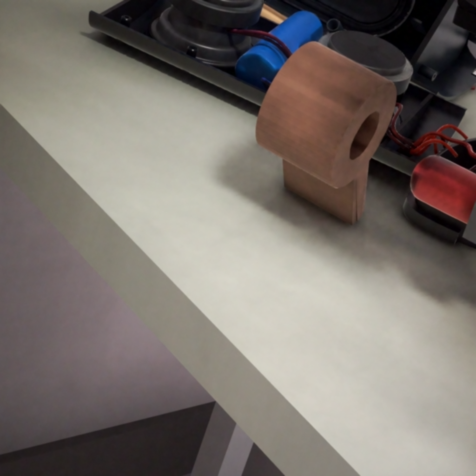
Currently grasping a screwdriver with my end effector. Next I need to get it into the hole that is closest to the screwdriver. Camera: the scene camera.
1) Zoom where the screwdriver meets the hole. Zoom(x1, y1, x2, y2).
zoom(256, 40, 476, 260)
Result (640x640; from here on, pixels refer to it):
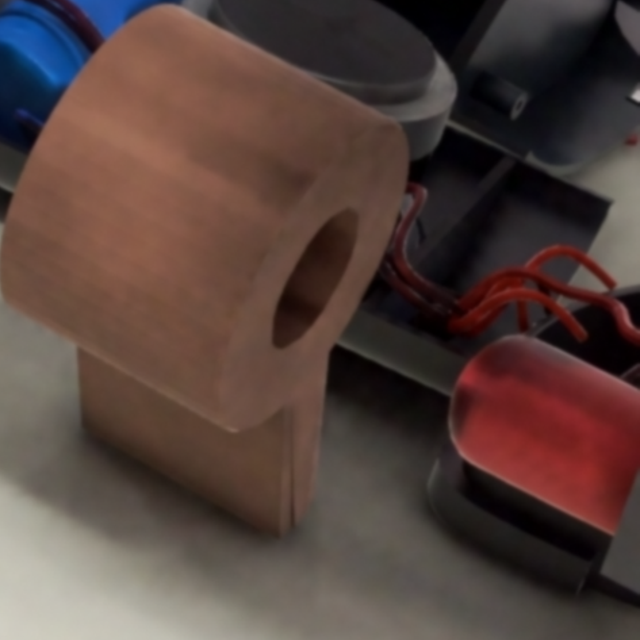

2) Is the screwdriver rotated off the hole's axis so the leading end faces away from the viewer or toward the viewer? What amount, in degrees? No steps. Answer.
0°

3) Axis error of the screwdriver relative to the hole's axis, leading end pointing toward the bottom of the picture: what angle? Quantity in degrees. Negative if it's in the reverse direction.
+1

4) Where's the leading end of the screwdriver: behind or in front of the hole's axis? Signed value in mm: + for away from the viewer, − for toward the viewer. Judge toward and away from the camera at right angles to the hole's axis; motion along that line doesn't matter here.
+0.5

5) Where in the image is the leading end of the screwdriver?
(462,378)

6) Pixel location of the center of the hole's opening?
(315,278)

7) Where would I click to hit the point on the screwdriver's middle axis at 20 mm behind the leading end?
(598,450)

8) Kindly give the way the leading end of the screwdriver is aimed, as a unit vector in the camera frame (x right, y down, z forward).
[-0.81, -0.47, 0.34]

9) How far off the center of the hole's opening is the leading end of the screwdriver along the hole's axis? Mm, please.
23.7 mm

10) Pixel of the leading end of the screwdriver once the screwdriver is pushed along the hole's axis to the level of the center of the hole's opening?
(308,294)

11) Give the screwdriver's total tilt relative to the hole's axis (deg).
1°
